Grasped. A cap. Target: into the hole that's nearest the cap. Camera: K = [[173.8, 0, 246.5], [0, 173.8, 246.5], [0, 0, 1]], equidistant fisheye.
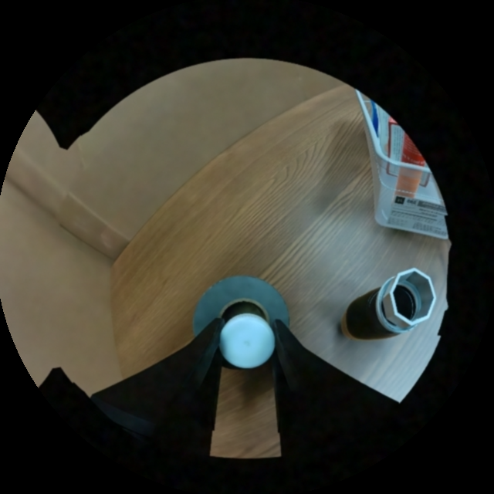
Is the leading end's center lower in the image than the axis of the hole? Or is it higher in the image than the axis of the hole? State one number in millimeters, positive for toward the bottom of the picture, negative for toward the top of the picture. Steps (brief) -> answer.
Leading end at (247, 337), hole at (244, 324)
Gap along the axis ≈ 10.8 mm
Pushed straight in, it lands at (243, 334)
Its miss has a component of 9.6 px toward the bottom of the picture
Scale that way ≈ 1.44 px/mm
Offset = 9.6 / 1.44 = 6.7 mm
So: 6.7
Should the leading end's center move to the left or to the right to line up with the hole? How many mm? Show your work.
Leading end at (247, 337), hole at (244, 324)
Gap along the axis ≈ 10.8 mm
Pushed straight in, it lands at (243, 334)
Its miss has a component of 0.8 px to the left
Scale that way ≈ 1.49 px/mm
Offset = 0.8 / 1.49 = 0.5 mm
So: Right, 0.5 mm
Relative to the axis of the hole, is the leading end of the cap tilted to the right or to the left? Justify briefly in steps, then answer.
Leading end at (247, 337)
10 mm back along its center line: (247, 341)
If it were straight, that would be at (251, 341)
The difference has a component of 4.2 px to the left
At about 1.79 px/mm, that's 4.2 / 1.79 = 2.3 mm
Its rear end leans asin(2.3 / 10) = 13° that way, so its leading end points to the right
So: Right
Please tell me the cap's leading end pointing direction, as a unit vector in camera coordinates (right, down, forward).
[0.00, 0.31, 0.95]
